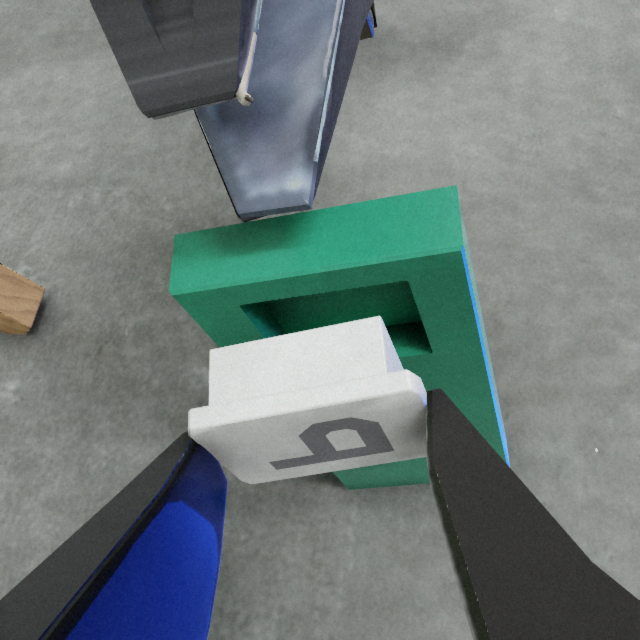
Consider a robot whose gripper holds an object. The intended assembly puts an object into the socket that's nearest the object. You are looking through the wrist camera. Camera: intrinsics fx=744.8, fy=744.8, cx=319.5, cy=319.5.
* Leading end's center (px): [316, 369]
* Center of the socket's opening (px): [341, 330]
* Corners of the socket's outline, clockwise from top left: [239, 305], [407, 280], [433, 353], [289, 370]
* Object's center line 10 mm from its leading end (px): [320, 436]
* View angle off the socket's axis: 62.3°
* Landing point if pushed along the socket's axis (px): [316, 286]
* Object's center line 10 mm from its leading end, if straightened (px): [317, 438]
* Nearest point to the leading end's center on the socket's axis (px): [343, 407]
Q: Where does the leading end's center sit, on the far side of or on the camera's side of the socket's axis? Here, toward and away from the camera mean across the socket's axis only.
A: Camera's side
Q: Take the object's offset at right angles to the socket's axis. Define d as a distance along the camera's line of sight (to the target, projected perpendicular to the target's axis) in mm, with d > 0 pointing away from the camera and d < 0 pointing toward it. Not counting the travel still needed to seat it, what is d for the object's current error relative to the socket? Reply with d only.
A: -14.1
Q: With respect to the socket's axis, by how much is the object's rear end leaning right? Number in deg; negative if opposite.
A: 3.1
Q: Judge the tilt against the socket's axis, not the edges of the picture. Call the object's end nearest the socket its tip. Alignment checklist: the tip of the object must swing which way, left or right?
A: right
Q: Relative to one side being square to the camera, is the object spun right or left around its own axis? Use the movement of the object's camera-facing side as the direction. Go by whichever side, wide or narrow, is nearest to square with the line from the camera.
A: Left
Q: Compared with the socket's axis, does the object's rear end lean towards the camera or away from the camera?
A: Towards
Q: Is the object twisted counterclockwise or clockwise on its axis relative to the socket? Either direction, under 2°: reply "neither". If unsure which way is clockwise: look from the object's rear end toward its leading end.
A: neither
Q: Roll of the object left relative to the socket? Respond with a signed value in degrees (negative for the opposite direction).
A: 0.3
